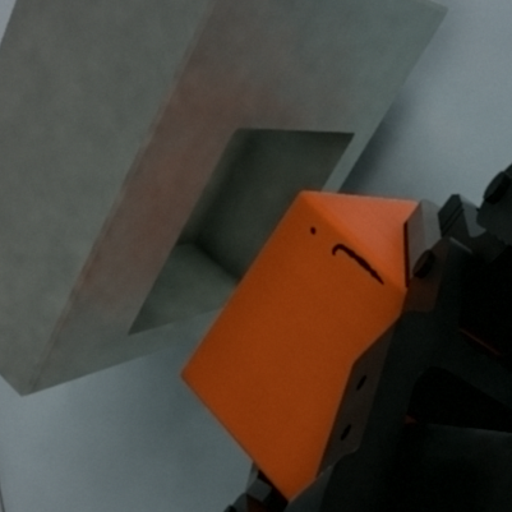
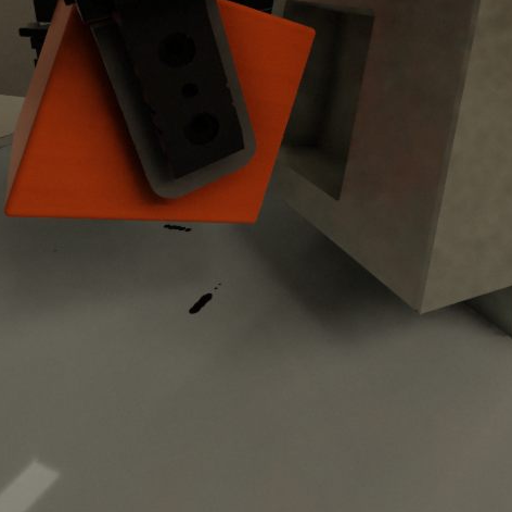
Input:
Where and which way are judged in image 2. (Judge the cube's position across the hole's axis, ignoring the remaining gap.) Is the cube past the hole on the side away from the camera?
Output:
Yes

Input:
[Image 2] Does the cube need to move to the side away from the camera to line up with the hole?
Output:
No

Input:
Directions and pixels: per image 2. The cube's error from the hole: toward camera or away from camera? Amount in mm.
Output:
Away from camera, 5.6 mm.

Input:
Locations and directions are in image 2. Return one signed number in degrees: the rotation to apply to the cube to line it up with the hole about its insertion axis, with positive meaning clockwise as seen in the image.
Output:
-2

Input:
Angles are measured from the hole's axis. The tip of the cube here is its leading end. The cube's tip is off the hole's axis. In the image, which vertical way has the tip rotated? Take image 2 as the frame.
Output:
Down

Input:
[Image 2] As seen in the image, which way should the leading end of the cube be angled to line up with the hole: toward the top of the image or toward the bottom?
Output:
top

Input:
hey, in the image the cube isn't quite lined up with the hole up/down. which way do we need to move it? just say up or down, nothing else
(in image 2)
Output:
up

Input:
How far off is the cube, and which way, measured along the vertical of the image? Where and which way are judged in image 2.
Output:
5.7 mm toward the bottom

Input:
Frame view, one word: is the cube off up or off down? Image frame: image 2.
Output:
down
